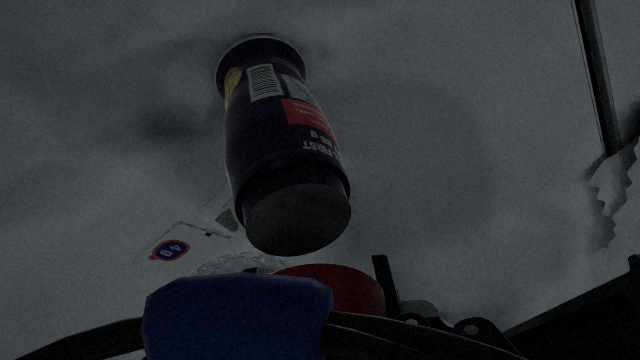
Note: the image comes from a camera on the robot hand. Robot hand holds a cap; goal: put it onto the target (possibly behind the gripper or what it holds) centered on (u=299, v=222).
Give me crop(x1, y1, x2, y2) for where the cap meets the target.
crop(180, 110, 430, 360)
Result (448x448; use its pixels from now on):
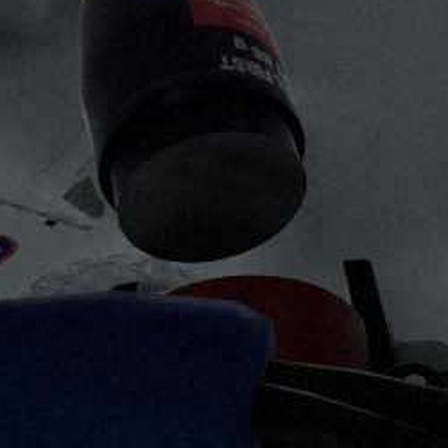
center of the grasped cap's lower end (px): (243, 348)
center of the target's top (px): (213, 202)
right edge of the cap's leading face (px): (366, 333)
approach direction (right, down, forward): [-0.22, -0.68, 0.70]
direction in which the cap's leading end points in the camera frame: [-0.06, -0.69, 0.72]
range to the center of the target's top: 19.1 cm
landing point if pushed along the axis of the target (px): (215, 238)
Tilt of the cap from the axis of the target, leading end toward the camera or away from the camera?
away
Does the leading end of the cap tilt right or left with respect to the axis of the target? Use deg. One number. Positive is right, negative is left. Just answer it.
10
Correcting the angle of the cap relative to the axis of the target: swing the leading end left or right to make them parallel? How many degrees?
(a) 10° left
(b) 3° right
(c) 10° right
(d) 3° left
a
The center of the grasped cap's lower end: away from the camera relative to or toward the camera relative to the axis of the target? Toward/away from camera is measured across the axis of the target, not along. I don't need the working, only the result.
away
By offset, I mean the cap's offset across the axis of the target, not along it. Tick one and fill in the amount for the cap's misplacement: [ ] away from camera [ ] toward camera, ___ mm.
Away from camera, 13 mm
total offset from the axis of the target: 13 mm
